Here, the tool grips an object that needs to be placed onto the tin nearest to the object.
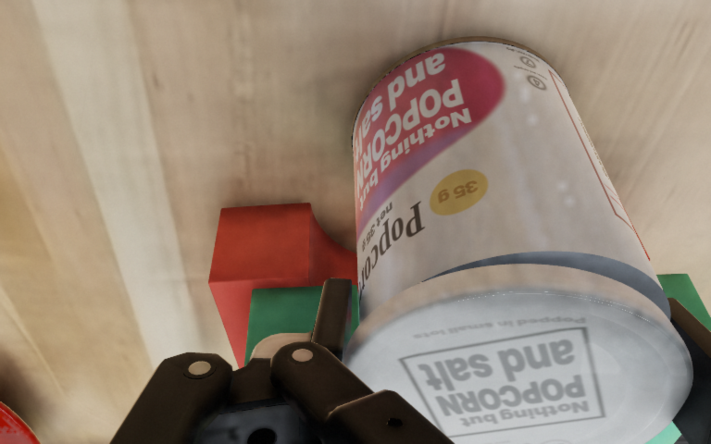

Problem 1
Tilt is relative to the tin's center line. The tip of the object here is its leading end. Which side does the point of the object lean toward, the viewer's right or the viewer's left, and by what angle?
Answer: The viewer's right, 4.0°
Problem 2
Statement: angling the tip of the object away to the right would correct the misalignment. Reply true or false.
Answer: false
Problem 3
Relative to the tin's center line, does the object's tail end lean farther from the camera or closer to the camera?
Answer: closer
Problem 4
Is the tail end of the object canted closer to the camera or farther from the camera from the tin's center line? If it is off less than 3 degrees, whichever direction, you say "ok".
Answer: closer
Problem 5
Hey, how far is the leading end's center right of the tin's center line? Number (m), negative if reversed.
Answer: -0.003
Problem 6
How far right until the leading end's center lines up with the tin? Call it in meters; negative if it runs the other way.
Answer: 0.003
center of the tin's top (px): [511, 350]
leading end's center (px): [504, 375]
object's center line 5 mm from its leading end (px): [506, 393]
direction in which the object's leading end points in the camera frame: [0.06, -0.67, 0.74]
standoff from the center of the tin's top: 0.006 m
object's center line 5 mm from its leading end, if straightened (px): [508, 394]
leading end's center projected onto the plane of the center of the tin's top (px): [499, 353]
